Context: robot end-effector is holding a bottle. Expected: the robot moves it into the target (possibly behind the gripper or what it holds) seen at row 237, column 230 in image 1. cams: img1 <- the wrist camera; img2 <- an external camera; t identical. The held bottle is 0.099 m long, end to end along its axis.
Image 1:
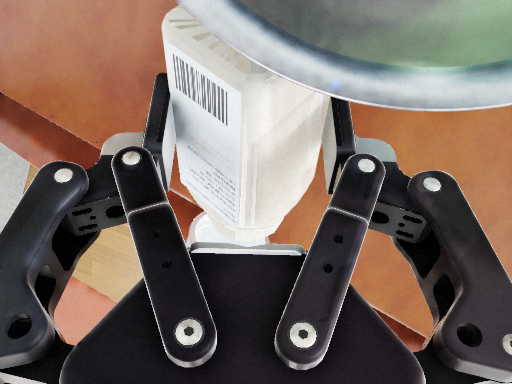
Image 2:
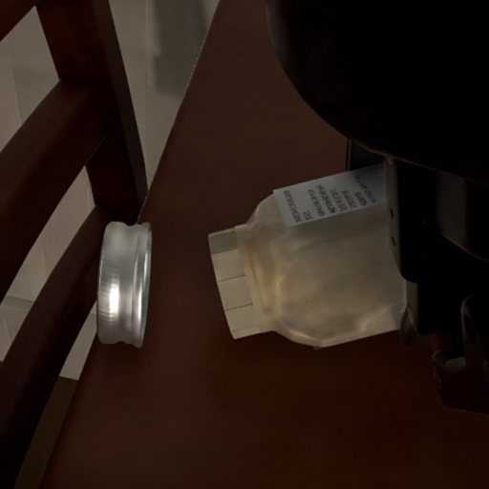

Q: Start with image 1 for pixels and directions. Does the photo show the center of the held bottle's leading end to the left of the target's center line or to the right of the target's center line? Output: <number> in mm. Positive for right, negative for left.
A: 1
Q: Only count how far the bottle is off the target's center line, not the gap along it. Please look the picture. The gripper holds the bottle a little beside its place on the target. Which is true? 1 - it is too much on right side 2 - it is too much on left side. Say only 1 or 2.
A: 1
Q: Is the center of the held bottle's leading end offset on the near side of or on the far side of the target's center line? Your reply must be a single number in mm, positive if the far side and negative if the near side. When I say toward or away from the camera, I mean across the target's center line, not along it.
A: -4
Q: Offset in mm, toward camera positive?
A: 4 mm
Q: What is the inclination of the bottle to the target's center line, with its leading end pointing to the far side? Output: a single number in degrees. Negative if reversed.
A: 15
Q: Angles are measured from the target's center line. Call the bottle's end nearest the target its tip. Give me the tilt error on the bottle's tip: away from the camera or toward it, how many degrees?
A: Away from the camera, 15°
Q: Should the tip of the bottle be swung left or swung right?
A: It should be swung left.
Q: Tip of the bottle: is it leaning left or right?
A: Right.
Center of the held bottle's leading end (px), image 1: (245, 208)
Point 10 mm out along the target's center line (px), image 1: (236, 223)
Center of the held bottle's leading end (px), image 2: (221, 286)
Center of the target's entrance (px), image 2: (146, 284)
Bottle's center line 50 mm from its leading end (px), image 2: (370, 248)
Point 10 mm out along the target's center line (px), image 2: (176, 286)
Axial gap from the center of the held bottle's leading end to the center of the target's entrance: 24 mm
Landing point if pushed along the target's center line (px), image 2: (145, 281)
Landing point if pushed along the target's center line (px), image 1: (231, 244)
